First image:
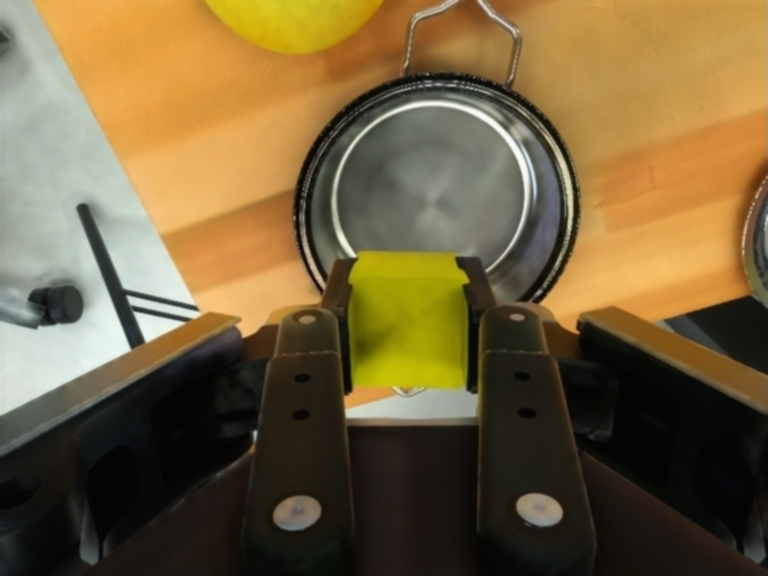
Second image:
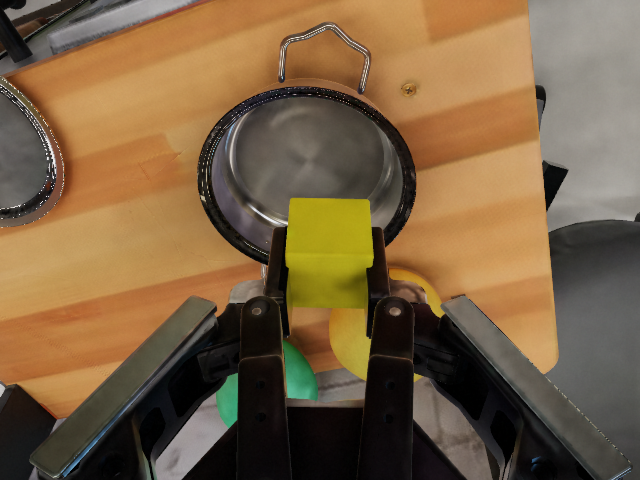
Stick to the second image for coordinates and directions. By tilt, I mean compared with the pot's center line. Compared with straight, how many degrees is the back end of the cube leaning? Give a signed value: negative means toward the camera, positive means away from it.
+7°

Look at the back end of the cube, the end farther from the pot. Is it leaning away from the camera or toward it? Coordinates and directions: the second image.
Away

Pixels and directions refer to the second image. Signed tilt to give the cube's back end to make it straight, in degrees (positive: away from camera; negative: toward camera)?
-7°

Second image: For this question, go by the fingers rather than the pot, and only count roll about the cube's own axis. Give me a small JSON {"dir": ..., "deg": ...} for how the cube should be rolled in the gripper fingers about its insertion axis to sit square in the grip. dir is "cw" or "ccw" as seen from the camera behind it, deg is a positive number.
{"dir": "ccw", "deg": 2}

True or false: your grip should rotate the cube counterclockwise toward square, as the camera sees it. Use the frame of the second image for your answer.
True

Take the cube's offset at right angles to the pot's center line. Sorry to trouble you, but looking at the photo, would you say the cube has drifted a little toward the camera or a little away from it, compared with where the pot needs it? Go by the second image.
toward

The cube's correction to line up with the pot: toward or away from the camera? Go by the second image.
Away

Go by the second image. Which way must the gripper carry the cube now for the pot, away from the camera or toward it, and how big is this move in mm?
Away from the camera, 11.2 mm.

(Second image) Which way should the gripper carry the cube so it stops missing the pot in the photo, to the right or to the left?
It should carry it to the left.

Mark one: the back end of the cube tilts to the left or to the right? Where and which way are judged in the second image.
right

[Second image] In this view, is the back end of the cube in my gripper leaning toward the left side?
No
